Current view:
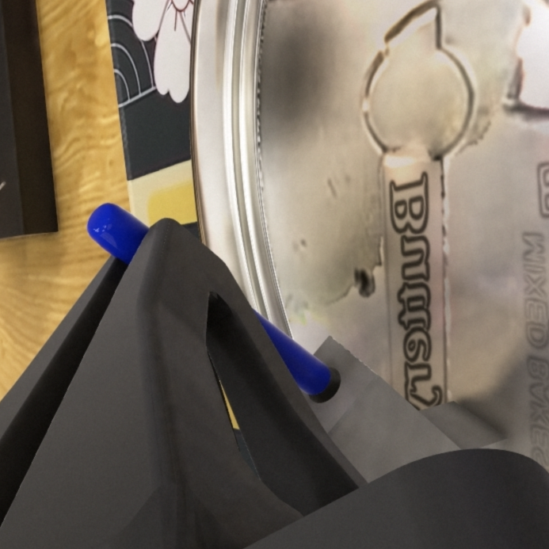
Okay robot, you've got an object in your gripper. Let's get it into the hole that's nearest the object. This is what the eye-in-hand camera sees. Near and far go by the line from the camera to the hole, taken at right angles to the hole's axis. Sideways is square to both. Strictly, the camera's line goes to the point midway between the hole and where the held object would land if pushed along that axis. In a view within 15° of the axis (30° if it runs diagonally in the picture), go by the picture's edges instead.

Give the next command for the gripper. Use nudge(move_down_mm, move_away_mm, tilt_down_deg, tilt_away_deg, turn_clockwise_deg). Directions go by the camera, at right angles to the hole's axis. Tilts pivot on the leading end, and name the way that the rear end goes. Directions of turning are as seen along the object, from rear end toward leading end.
nudge(-0.1, -0.3, -2, 3, 0)
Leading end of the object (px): (317, 379)
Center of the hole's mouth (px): (324, 384)
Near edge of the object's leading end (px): (327, 388)
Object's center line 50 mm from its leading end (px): (127, 238)
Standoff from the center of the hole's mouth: 2 mm
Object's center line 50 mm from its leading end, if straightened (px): (128, 223)
